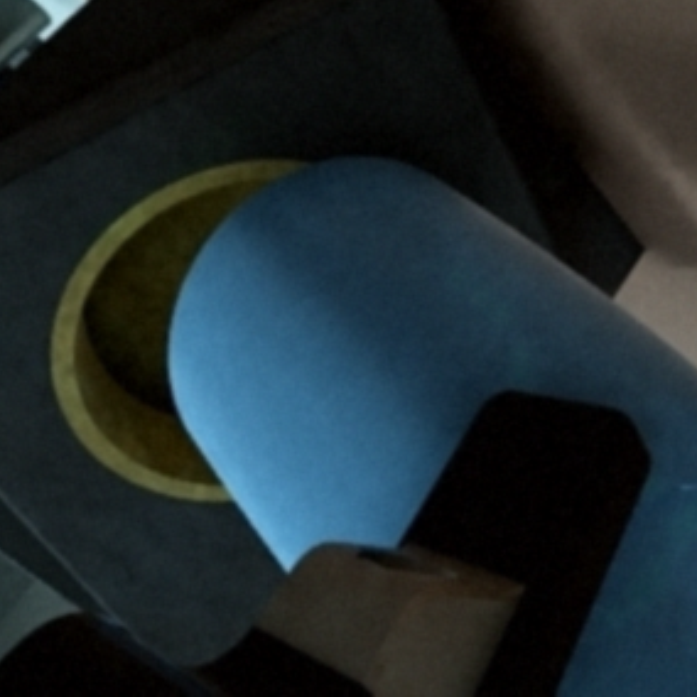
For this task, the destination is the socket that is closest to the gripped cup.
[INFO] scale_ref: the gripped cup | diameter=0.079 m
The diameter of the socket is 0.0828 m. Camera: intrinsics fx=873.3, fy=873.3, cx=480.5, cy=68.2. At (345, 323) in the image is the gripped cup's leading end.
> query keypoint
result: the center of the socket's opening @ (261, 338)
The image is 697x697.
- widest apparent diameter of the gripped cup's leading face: 358 px
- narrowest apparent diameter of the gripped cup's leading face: 295 px
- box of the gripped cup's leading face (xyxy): [167, 155, 490, 490]
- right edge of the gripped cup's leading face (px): (487, 258)
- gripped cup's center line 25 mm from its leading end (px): (389, 365)
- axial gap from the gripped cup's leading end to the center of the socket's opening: 13 mm
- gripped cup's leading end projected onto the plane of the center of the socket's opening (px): (335, 296)
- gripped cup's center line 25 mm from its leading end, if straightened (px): (368, 387)
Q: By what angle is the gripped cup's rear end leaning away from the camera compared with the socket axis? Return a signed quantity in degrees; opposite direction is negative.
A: -7
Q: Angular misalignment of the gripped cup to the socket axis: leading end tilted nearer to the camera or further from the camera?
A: further
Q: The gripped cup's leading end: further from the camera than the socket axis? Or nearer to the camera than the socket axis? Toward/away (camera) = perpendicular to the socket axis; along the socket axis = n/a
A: nearer
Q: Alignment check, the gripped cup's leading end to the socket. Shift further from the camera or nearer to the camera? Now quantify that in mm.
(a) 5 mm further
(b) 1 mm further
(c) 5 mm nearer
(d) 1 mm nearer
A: a
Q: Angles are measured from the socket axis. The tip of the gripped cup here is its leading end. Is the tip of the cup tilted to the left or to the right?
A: The tip is tilted to the left.
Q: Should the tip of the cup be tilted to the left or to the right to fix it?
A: The tip should be tilted to the right.
